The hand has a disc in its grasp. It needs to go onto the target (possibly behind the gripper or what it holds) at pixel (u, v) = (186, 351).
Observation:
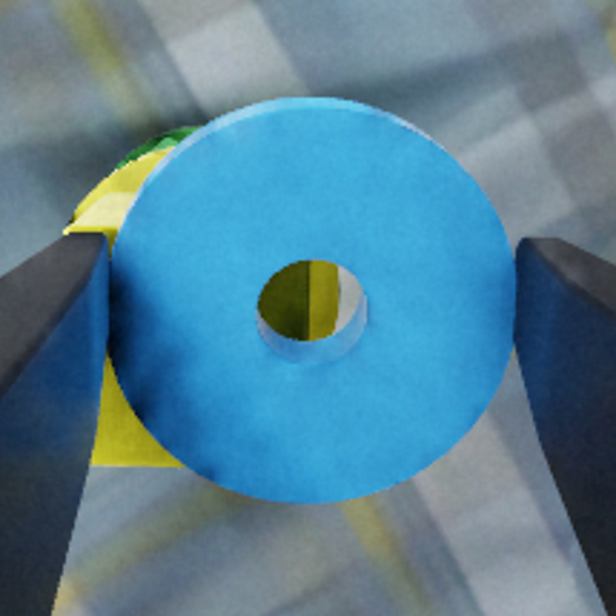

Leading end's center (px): (306, 289)
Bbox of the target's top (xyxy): [60, 225, 315, 475]
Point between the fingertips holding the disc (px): (300, 281)
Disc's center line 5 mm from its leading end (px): (310, 305)
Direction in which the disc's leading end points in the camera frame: [-0.03, -0.18, 0.98]
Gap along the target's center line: 8.7 mm
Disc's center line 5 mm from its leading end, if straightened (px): (308, 300)
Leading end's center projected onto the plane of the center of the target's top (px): (304, 271)

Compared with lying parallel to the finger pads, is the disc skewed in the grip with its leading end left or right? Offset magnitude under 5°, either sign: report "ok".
ok

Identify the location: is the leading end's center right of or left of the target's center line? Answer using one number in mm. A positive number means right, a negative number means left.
13.2

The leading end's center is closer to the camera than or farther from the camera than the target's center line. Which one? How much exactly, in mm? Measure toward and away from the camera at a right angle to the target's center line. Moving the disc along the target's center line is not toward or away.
Closer, 11.3 mm

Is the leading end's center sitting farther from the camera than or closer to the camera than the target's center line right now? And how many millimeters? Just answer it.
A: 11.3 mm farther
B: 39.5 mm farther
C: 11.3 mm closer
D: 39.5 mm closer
C

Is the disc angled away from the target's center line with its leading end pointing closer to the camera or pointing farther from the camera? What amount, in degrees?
Closer, 6°

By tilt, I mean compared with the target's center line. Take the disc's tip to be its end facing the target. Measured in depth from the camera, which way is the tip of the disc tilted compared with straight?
Toward the camera
